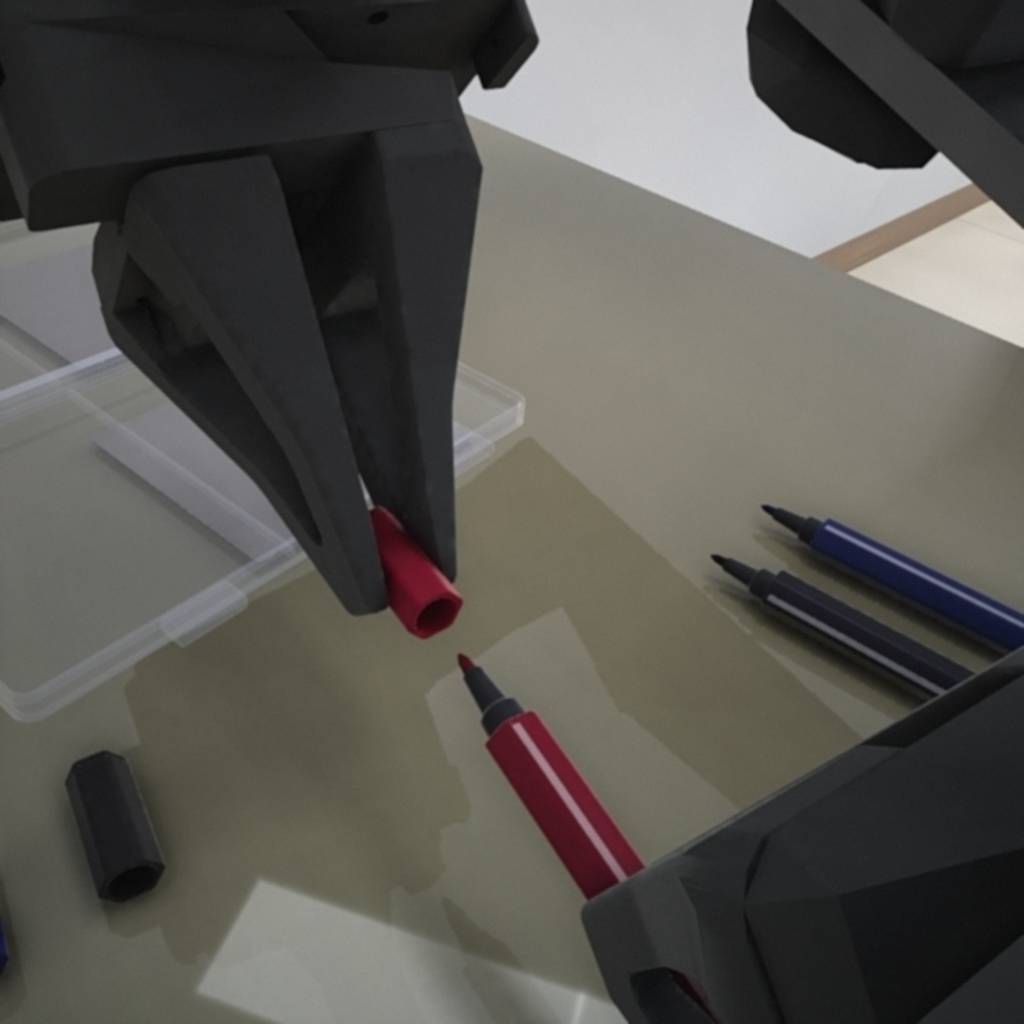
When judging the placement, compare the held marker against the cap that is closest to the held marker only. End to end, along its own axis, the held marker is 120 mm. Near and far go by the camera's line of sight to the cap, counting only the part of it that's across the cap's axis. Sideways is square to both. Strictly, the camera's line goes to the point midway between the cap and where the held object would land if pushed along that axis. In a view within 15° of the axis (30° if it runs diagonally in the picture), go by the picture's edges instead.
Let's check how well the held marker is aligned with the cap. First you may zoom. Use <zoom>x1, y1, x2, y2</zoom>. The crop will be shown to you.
<zoom>300, 560, 600, 860</zoom>
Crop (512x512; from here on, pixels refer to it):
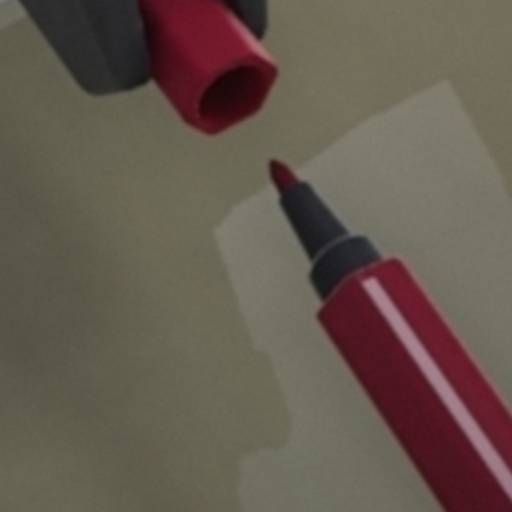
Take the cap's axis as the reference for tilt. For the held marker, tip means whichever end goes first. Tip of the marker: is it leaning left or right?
Right.
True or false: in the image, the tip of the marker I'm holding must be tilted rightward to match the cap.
False
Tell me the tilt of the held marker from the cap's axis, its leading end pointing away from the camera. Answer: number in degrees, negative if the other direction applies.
-4.9
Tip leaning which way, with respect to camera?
Toward the camera.
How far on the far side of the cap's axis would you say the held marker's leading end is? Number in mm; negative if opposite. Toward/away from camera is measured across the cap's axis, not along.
2.3
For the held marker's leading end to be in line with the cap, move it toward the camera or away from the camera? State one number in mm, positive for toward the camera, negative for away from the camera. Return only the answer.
2.3
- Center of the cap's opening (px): (232, 95)
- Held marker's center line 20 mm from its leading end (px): (375, 312)
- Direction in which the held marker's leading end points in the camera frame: [-0.53, -0.65, 0.54]
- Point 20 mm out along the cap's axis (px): (336, 229)
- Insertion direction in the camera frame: [-0.55, -0.58, 0.60]
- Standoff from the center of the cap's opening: 7.6 mm
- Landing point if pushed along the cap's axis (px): (233, 111)
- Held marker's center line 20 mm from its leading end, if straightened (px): (379, 300)
